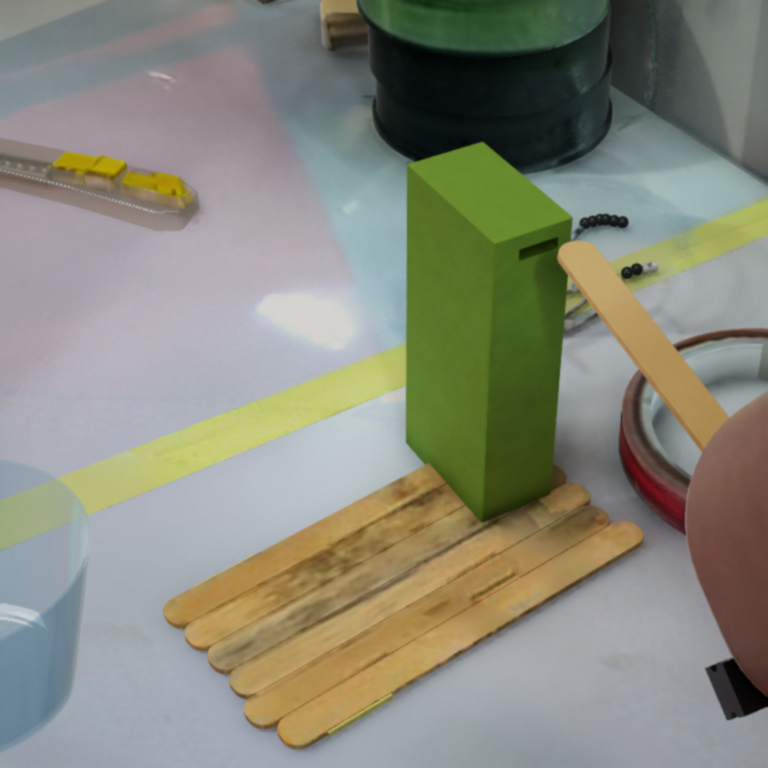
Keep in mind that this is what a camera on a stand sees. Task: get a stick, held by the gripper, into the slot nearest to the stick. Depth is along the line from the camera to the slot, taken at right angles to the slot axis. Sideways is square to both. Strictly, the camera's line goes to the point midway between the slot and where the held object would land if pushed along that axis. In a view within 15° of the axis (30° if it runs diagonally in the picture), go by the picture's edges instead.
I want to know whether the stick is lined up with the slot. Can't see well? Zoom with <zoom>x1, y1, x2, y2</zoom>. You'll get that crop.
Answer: <zoom>450, 130, 680, 360</zoom>
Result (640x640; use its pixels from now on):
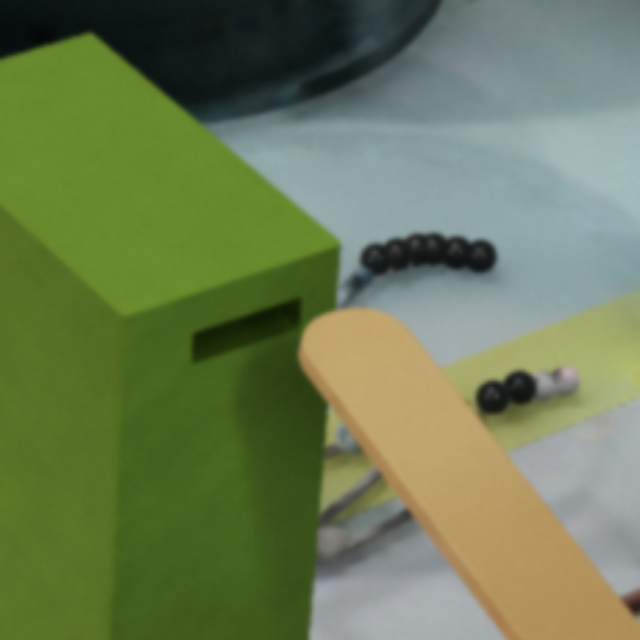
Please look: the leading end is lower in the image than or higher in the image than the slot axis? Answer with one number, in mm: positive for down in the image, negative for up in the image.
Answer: -5.4
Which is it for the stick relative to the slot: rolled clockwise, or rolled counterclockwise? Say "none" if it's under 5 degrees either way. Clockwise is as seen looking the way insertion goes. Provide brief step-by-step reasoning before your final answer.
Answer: Across its leading end, its midline runs from (292, 329) to (372, 307)
Matched to the slot, that would run from (291, 330) to (372, 306)
So it's rolled about 1° clockwise
So: none
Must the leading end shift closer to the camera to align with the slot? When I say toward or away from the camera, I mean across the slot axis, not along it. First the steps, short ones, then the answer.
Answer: Leading end at (332, 318), slot at (246, 330)
Gap along the axis ≈ 13.6 mm
Pushed straight in, it lands at (239, 238)
Its miss has a component of 65.8 px closer to the camera
Scale that way ≈ 8.12 px/mm
Offset = 65.8 / 8.12 = 8.1 mm
So: No
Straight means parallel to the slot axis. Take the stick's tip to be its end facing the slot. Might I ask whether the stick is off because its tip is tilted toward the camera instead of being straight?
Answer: Yes
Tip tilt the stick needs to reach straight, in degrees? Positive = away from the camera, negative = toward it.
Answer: +6°
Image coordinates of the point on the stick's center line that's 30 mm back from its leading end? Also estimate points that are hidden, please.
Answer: (526, 571)
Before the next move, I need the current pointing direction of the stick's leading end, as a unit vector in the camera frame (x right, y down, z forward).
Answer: [-0.43, -0.70, 0.57]
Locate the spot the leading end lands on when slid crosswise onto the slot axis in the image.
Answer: (338, 411)
